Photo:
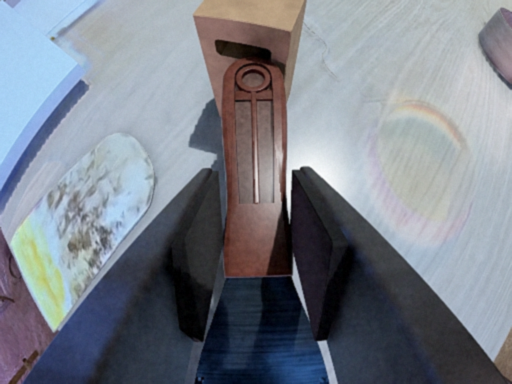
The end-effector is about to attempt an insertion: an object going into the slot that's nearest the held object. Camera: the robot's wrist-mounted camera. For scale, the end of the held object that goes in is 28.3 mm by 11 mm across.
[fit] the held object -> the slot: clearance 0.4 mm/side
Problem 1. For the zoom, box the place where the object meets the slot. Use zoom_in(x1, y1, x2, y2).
zoom_in(30, 0, 320, 290)
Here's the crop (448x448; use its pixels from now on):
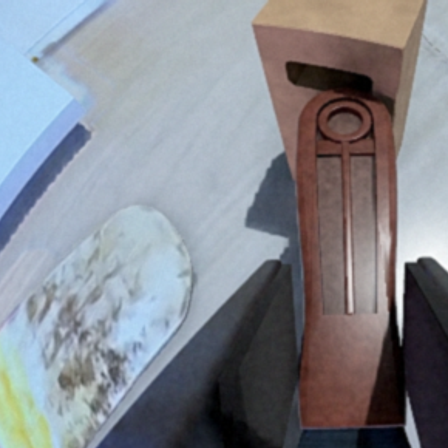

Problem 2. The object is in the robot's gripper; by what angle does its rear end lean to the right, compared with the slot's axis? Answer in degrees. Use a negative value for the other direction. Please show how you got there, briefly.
Leading end at (343, 95)
50 mm back along its center line: (347, 236)
If it were straight, that would be at (285, 229)
The difference has a component of 58.6 px to the right
At about 3.71 px/mm, that's 58.6 / 3.71 = 15.8 mm
Its rear end leans asin(15.8 / 50) = 18° that way, so its leading end points to the left
Answer: +18

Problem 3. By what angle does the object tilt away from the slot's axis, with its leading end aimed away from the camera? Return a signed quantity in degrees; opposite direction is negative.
+7

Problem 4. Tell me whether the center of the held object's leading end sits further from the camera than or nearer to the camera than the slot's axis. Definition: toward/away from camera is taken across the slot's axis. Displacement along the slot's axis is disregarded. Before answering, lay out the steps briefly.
Leading end at (343, 95), slot at (328, 80)
Gap along the axis ≈ 1.6 mm
Pushed straight in, it lands at (345, 92)
Its miss has a component of 4.1 px further from the camera
Scale that way ≈ 1.95 px/mm
Offset = 4.1 / 1.95 = 2.1 mm
Answer: further

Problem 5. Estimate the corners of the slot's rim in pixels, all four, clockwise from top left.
(284, 59), (373, 76), (371, 102), (288, 84)

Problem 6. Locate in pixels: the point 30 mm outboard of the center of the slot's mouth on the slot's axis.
(292, 151)

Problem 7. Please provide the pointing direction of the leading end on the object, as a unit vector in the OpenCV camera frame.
[-0.02, -0.97, 0.23]

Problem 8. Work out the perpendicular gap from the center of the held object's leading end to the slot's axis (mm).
7.0
